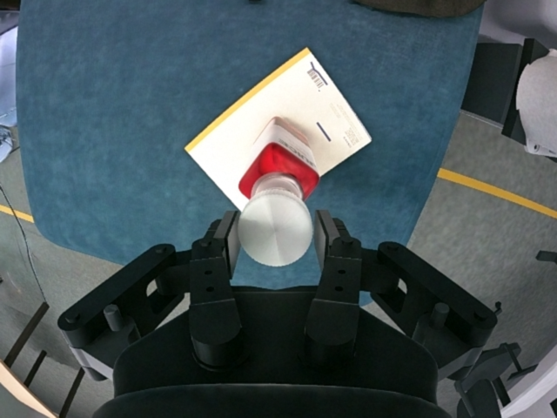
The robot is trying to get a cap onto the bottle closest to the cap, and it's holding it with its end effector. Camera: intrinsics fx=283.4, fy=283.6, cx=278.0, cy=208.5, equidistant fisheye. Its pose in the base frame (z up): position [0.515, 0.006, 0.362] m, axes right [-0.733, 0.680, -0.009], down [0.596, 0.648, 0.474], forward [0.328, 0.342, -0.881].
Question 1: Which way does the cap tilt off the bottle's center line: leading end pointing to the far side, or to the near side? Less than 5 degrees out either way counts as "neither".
far side
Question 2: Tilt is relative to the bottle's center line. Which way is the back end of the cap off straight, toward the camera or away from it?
Toward the camera, by 16°.
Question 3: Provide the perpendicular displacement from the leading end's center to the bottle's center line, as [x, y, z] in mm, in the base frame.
[5.7, 6.4, 0.0]
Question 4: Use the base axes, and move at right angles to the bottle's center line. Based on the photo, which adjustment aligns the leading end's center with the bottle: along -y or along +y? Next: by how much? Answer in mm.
+y, 6.4 mm
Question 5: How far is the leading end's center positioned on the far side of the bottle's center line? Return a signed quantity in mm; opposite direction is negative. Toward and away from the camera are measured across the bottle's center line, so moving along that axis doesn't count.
-8.6
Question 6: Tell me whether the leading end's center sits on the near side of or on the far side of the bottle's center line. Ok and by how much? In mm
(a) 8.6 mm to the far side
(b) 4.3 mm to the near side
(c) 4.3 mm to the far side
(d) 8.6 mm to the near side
d
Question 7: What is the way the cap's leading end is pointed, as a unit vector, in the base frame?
[0.18, 0.20, -0.96]
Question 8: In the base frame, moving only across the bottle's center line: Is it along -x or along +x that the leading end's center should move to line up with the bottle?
+x
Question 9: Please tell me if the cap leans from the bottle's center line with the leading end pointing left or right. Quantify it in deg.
right, 1 degree
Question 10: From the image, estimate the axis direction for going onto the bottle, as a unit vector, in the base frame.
[0.00, 0.00, -1.00]
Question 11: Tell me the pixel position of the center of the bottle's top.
[277, 209]
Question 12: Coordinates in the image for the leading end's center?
[276, 222]
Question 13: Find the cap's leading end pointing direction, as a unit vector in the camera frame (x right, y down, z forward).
[0.01, -0.22, 0.98]
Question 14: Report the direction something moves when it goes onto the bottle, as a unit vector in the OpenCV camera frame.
[0.01, -0.47, 0.88]
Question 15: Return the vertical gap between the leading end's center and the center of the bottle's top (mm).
32.1 mm
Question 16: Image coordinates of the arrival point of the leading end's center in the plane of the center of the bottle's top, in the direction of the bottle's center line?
[276, 198]
